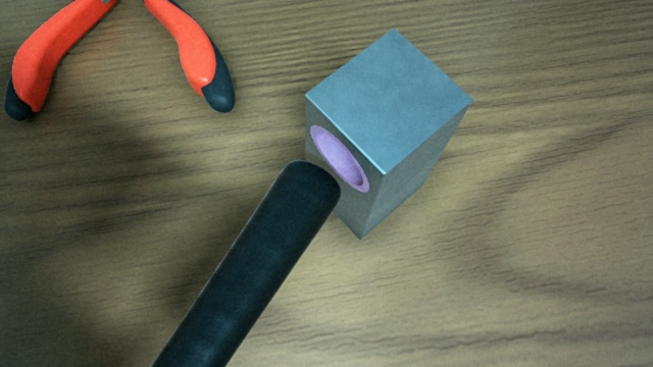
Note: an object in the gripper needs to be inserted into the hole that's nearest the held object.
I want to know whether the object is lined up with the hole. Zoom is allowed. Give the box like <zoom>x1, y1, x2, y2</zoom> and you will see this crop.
<zoom>120, 27, 460, 367</zoom>
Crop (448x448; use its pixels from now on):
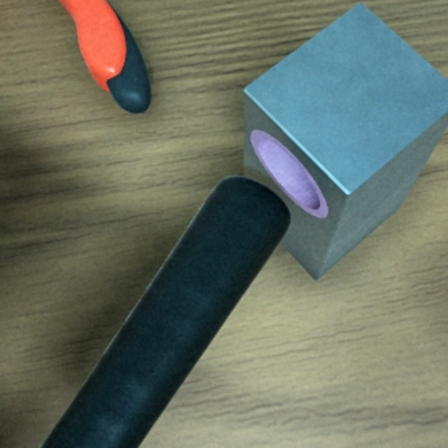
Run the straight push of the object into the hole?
Not yet. Swing the object's rear end 15 degrees toward the top of the picture and 11 degrees to the far side, pivoting on its leading end. Move the object 1 mm to the near side. Then push it straight in.
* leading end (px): (261, 194)
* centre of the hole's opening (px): (288, 174)
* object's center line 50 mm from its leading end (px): (132, 382)
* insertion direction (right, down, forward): [0.74, -0.61, 0.27]
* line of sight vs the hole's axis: 72 degrees
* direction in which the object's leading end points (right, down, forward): [0.50, -0.75, 0.42]
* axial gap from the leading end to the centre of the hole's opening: 8 mm
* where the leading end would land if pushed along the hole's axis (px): (286, 173)
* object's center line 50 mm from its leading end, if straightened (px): (82, 338)
